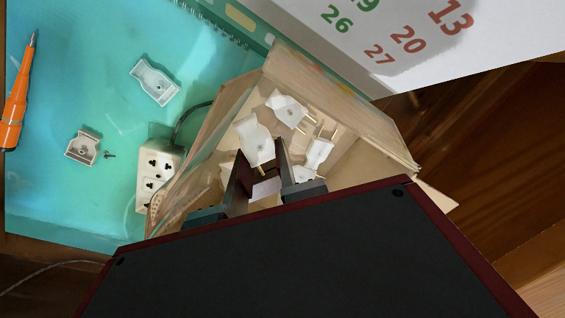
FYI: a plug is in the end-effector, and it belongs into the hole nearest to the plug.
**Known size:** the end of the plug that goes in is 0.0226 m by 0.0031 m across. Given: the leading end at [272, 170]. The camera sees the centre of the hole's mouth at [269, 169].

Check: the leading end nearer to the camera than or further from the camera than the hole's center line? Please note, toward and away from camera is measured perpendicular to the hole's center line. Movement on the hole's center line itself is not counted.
nearer
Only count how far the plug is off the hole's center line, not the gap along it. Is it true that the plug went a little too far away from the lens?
No
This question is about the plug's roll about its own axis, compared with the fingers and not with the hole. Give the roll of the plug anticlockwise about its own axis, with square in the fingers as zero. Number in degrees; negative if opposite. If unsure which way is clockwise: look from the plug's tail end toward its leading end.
8
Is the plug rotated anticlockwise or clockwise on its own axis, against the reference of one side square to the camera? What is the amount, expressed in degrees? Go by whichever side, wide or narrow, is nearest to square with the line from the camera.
clockwise, 9°
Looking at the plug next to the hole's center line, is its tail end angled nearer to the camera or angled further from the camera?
nearer
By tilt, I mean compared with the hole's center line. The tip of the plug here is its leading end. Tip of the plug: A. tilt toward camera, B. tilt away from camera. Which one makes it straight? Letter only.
A
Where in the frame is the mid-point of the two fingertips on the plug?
[263, 153]
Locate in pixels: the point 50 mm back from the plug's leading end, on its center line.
[249, 130]
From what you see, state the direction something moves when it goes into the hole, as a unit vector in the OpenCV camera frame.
[0.37, 0.79, 0.49]
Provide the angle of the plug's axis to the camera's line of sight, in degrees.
50°
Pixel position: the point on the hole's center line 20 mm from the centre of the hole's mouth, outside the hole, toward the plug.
[260, 154]
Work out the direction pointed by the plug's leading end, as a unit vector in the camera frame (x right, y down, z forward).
[0.35, 0.70, 0.62]
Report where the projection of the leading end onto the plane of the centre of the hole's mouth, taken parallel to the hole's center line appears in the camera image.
[273, 171]
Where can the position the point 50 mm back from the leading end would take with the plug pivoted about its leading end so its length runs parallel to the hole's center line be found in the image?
[249, 126]
